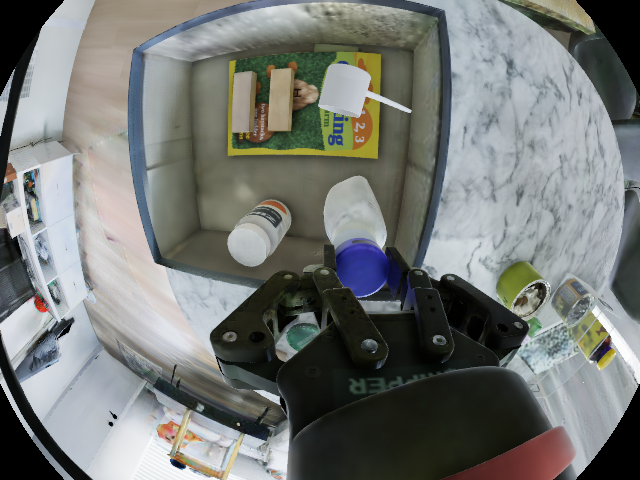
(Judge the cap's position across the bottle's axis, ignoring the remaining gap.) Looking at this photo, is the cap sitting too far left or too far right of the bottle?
It's sitting too far right.
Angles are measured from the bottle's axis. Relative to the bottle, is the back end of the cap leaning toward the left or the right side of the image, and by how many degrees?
Toward the right side, 8 degrees
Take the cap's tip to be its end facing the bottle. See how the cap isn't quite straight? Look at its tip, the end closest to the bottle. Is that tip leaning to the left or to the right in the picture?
Left
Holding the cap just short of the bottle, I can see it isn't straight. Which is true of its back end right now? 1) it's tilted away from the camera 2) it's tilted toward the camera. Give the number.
2
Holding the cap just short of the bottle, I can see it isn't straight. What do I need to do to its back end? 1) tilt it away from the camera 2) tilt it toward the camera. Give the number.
1
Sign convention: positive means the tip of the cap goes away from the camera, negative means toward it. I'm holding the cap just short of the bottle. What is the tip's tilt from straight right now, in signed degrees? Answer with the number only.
6
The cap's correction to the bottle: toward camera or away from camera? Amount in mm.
Toward camera, 2.1 mm.
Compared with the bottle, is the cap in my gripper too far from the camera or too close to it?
It's too far from the camera.
